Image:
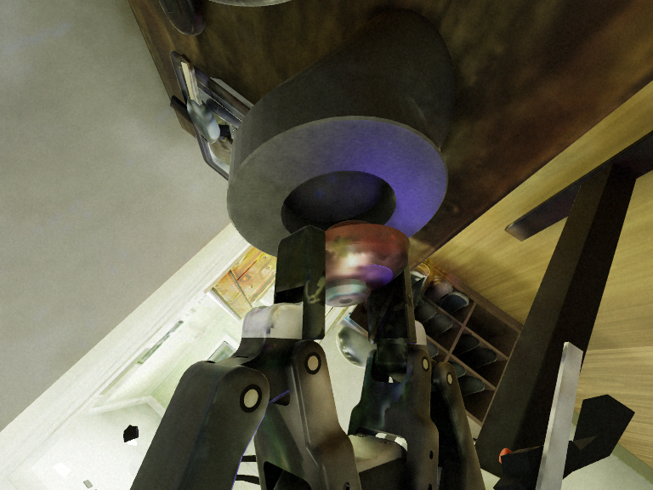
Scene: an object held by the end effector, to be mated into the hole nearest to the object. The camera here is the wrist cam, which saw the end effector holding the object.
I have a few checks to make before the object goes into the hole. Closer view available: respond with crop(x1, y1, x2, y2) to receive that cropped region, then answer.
crop(240, 110, 460, 330)
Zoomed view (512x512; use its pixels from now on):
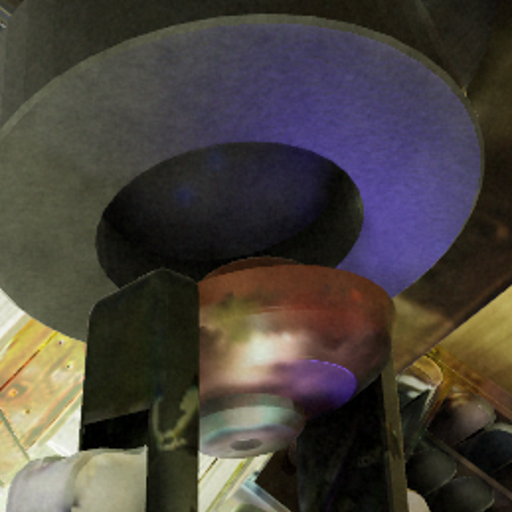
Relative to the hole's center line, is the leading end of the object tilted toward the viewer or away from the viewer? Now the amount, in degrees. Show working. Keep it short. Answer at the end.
If it were straight, the object would be seen about 57° from end-on
It's seen about 58° from end-on
Its rear end leans 58 - 57 = 1° away from the viewer, so its leading end points toward the viewer
=> 1° toward
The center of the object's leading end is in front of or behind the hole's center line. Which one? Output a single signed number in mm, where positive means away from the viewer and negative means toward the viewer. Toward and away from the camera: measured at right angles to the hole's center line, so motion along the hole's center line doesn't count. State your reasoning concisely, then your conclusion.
Leading end at (254, 290), hole at (230, 241)
Gap along the axis ≈ 10.4 mm
Pushed straight in, it lands at (246, 247)
Its miss has a component of 8.4 px away from the viewer
Scale that way ≈ 3.06 px/mm
Offset = 8.4 / 3.06 = 2.7 mm
=> 2.7
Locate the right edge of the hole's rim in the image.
(364, 217)
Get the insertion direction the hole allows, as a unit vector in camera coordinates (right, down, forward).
[-0.11, -0.84, 0.52]
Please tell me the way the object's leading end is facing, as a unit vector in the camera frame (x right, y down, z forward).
[-0.09, -0.85, 0.52]
